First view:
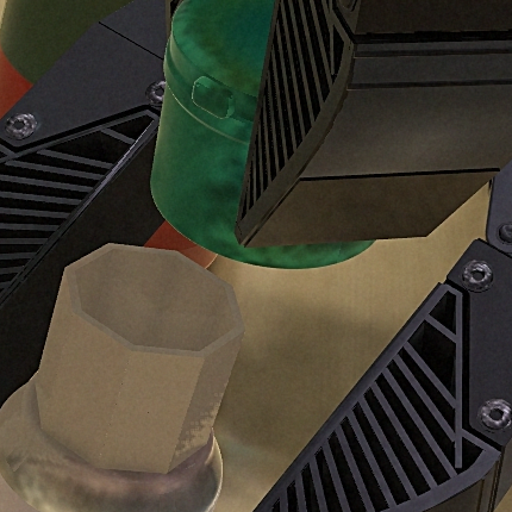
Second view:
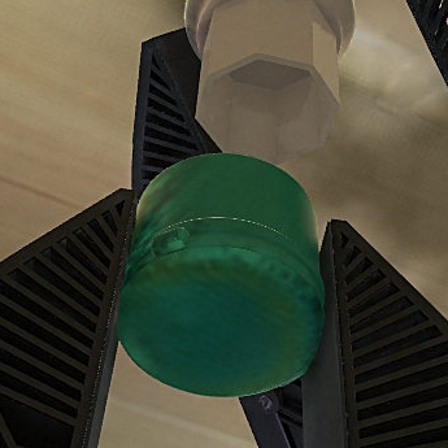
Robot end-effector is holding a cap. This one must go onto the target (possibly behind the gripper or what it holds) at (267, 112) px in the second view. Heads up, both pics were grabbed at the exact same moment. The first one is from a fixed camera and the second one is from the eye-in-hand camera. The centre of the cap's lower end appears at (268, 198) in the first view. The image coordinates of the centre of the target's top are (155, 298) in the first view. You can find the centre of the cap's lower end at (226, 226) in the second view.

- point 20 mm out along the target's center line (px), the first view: (189, 186)
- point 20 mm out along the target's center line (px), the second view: (264, 183)
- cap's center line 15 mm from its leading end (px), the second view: (222, 282)
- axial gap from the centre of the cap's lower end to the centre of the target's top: 22.4 mm
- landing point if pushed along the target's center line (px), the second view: (232, 145)
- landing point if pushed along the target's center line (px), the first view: (226, 324)
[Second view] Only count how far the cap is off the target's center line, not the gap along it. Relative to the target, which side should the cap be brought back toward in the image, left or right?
Right
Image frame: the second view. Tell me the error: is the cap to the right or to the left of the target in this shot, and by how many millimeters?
To the left, 6.5 millimeters
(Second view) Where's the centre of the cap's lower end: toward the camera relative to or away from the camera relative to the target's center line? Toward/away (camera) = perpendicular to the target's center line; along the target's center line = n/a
away
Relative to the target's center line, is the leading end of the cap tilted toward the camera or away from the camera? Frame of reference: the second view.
away
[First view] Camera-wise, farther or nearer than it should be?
Nearer
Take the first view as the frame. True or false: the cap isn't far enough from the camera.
True
